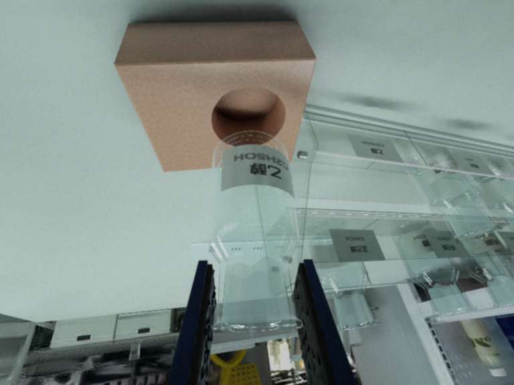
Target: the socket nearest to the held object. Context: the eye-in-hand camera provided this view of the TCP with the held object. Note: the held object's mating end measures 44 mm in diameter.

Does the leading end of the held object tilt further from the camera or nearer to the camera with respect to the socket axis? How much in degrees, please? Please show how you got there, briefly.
If it were straight, the held object would be seen about 49° from end-on
It's seen about 49° from end-on
Its rear end leans 49 - 49 = 0°
Final answer: 0°
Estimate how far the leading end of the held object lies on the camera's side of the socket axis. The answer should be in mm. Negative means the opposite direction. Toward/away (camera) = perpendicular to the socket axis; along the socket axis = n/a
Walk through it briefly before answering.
Leading end at (250, 157), socket at (248, 121)
Gap along the axis ≈ 20.4 mm
Pushed straight in, it lands at (246, 133)
Its miss has a component of 11.7 px further from the camera
Scale that way ≈ 1.24 px/mm
Offset = 11.7 / 1.24 = 9.4 mm
Final answer: -9.4
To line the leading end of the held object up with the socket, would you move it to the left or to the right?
right
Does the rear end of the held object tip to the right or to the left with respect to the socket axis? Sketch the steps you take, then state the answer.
Leading end at (250, 157)
50 mm back along its center line: (253, 236)
If it were straight, that would be at (262, 235)
The difference has a component of 9.2 px to the left
At about 2.08 px/mm, that's 9.2 / 2.08 = 4.4 mm
Its rear end leans asin(4.4 / 50) = 5° that way, so its leading end points to the right
Final answer: left
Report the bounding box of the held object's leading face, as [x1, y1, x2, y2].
[213, 129, 287, 178]
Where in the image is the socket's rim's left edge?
(211, 127)
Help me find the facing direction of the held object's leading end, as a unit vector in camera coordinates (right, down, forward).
[-0.04, -0.84, 0.53]
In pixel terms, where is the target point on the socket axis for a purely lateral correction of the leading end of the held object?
(252, 145)
